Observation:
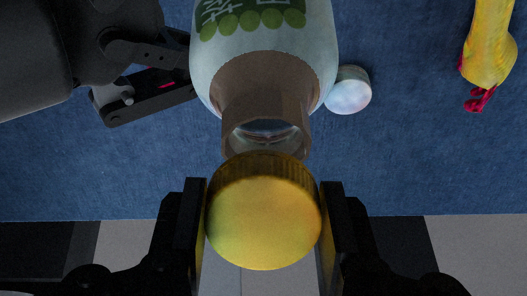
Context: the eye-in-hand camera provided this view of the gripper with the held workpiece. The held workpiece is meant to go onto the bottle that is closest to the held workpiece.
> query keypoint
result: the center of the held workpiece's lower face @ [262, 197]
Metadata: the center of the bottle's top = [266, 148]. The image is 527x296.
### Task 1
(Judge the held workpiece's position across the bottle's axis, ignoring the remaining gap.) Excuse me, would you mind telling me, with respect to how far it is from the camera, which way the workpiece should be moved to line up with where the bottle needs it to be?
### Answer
Nearer the camera
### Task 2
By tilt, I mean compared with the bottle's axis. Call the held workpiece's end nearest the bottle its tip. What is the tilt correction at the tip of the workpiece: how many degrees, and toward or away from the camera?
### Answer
20° toward the camera
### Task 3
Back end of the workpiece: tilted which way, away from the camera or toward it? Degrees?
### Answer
Toward the camera, 20°
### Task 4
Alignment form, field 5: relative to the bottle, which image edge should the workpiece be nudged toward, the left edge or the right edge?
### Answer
Right edge
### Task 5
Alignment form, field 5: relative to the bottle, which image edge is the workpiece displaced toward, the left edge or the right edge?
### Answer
Left edge
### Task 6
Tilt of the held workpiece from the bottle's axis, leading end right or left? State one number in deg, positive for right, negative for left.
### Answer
1
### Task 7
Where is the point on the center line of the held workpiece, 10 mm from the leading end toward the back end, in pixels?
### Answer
[262, 214]
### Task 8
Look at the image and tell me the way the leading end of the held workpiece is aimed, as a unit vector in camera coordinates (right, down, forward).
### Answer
[-0.01, -0.47, 0.88]
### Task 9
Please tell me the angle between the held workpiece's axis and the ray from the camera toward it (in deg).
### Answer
33
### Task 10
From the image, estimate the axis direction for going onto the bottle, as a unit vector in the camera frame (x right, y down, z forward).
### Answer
[-0.04, -0.74, 0.67]
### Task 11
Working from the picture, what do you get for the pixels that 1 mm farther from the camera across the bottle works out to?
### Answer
1.8
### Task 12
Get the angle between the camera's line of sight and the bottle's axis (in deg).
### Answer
48
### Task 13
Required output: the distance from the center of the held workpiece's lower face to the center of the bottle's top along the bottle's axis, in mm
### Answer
18.2
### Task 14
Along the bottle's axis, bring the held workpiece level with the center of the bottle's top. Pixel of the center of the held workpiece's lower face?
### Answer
[260, 158]
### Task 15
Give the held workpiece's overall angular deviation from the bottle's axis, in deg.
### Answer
20
